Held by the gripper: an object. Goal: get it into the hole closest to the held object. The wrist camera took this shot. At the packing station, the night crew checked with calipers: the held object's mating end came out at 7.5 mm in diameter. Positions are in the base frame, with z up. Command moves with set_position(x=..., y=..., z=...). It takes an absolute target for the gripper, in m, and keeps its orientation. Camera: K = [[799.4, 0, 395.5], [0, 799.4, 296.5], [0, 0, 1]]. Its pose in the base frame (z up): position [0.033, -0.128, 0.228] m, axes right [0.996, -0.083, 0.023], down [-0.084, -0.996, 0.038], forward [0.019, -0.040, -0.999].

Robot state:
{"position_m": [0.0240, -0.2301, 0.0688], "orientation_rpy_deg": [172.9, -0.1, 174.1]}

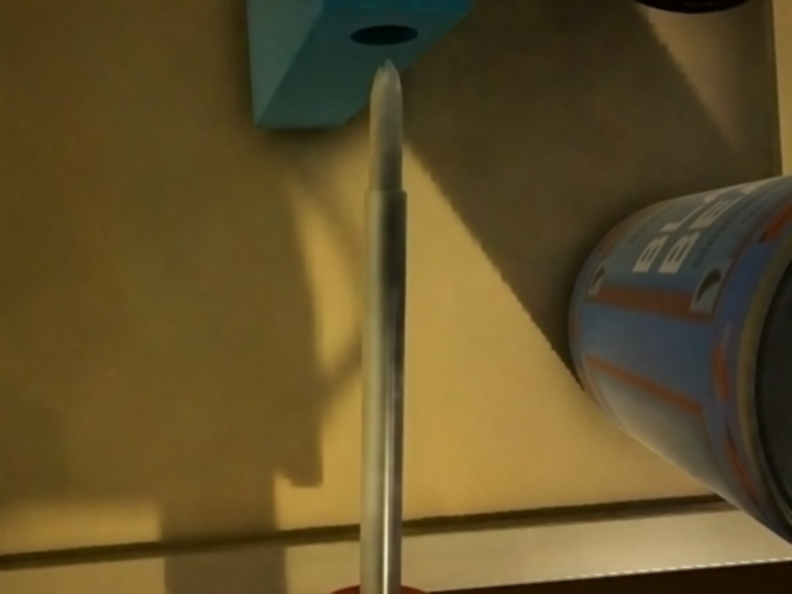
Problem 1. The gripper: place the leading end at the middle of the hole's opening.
set_position(x=0.0240, y=-0.2249, z=0.0643)
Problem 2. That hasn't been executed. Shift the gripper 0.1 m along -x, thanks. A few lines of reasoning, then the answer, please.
Now at [0.0240, -0.2301, 0.0688]
Move by [-0.1000, 0.0000, 0.0000]
x: 0.0240 - 0.1000 = -0.0760
y: -0.2301 + 0.0000 = -0.2301
z: 0.0688 + 0.0000 = 0.0688
So: set_position(x=-0.0760, y=-0.2301, z=0.0688)
